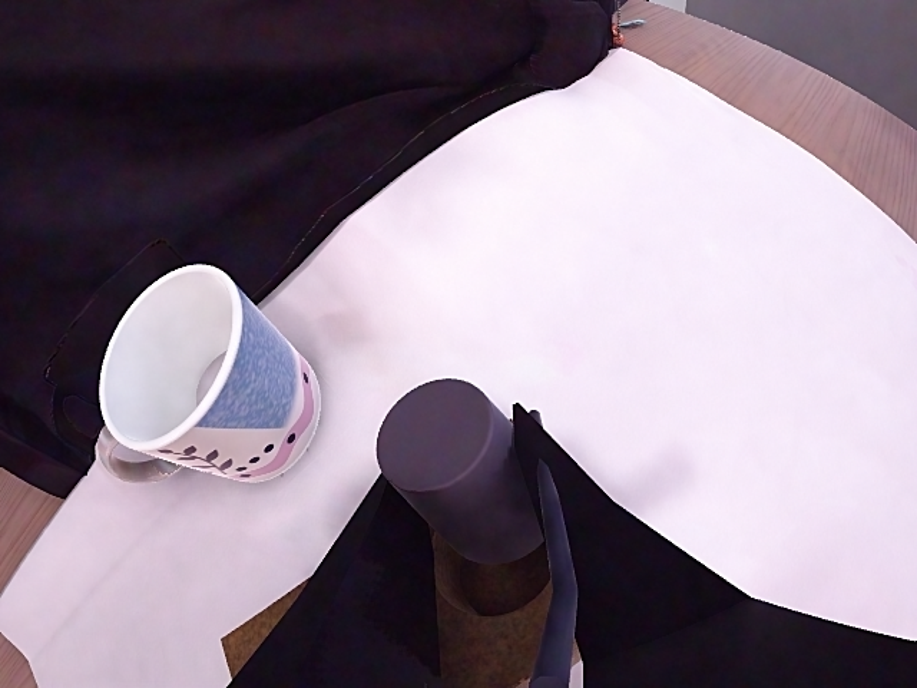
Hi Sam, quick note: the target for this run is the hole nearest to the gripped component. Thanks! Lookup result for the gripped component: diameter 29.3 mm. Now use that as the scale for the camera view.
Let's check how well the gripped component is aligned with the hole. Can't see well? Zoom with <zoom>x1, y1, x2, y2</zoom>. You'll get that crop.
<zoom>350, 370, 630, 650</zoom>
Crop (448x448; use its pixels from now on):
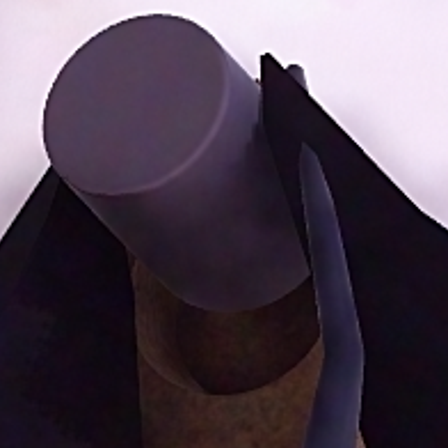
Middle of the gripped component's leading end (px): (236, 211)
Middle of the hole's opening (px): (226, 288)
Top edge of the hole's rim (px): (222, 191)
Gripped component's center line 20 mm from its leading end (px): (183, 156)
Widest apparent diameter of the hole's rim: 217 px
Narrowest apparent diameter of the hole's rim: 195 px
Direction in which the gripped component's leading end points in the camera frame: [0.38, 0.61, 0.69]
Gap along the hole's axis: 11 mm
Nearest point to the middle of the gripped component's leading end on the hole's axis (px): (201, 268)
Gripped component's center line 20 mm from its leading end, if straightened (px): (182, 152)
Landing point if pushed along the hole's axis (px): (257, 236)

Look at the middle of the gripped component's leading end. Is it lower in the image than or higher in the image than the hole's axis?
Higher

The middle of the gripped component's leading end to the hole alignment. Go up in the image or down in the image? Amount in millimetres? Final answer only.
8 mm down

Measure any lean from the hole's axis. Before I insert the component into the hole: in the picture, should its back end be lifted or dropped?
Lifted

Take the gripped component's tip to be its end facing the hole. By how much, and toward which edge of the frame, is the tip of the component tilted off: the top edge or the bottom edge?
2° toward the top edge
